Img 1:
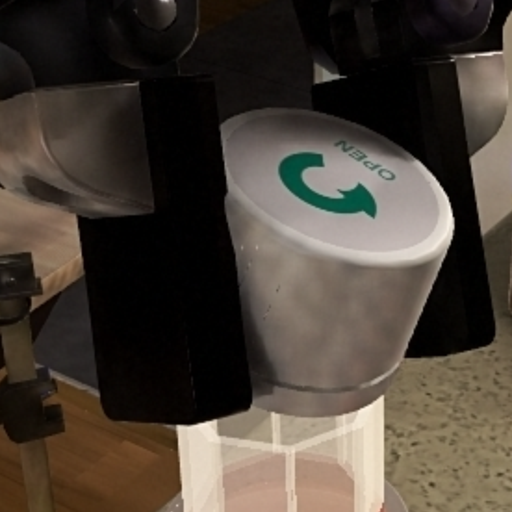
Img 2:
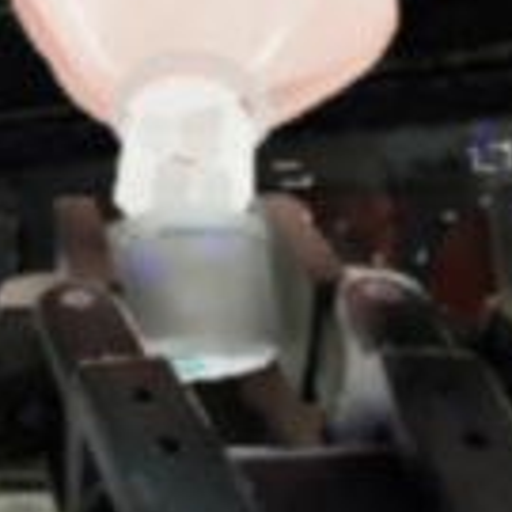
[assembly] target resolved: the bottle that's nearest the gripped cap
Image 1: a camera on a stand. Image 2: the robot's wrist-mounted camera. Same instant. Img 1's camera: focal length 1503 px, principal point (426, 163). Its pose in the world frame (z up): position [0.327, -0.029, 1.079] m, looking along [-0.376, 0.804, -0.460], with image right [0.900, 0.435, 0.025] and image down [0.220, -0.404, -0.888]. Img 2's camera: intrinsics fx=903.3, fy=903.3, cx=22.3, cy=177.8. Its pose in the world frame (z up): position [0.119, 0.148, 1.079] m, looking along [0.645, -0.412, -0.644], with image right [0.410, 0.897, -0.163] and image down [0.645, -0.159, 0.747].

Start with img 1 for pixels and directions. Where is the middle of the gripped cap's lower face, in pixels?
(277, 327)
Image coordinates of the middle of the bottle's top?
(279, 388)
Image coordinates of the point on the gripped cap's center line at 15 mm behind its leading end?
(313, 233)
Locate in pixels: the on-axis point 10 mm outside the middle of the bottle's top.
(277, 322)
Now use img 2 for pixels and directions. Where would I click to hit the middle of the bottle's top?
(181, 198)
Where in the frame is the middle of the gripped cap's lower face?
(177, 238)
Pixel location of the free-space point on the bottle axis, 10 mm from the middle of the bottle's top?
(178, 240)
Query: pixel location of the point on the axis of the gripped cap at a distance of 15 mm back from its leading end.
(186, 317)
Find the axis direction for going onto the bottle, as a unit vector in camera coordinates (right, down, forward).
[0.16, -0.75, 0.64]
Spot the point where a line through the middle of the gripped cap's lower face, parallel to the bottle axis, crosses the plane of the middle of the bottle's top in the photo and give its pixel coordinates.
(180, 198)
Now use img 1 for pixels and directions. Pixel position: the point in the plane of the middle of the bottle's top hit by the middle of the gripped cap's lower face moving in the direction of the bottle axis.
(278, 389)
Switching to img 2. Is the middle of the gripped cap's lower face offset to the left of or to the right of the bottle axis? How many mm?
0 mm
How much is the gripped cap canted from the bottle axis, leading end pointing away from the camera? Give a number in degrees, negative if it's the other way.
-16
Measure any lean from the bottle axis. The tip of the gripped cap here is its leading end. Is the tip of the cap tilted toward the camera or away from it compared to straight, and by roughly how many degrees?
Toward the camera, 16°
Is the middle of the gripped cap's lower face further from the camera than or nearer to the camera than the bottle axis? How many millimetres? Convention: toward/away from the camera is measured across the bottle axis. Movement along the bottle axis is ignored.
0 mm
